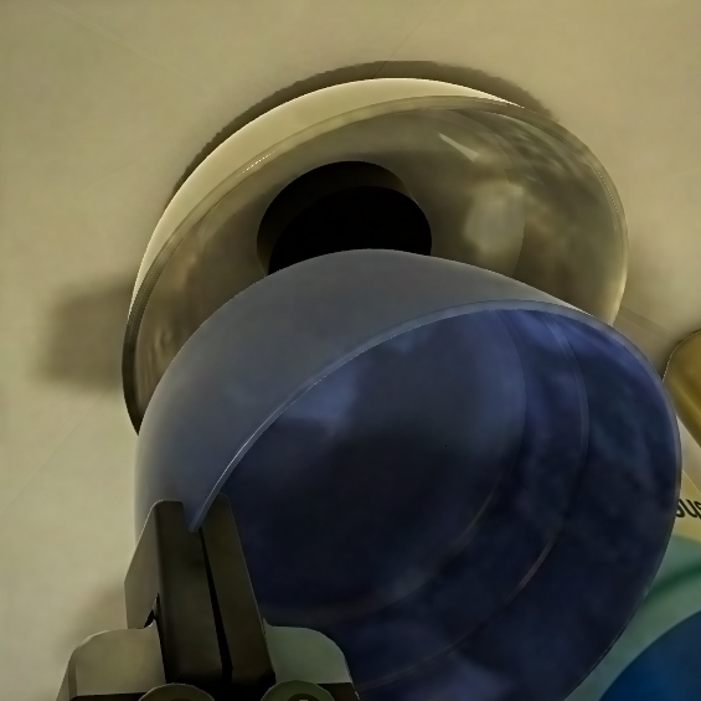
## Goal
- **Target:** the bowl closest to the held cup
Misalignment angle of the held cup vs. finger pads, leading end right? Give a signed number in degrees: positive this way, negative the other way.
-3
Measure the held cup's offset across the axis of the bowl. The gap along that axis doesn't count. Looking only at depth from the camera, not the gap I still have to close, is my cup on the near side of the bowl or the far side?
It's on the near side.
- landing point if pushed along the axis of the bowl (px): [297, 344]
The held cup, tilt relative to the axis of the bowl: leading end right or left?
left
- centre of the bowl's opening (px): [394, 346]
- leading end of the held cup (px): [342, 448]
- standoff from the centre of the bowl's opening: 36.8 mm
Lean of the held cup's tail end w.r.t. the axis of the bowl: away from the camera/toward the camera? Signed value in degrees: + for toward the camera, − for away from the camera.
14
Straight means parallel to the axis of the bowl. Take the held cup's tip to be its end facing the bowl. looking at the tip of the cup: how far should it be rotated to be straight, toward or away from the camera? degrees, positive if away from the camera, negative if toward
-14°
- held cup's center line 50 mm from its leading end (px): [450, 571]
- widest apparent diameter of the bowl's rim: 516 px
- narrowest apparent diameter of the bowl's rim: 364 px
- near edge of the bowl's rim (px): [306, 142]
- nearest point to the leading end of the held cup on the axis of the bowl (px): [447, 444]
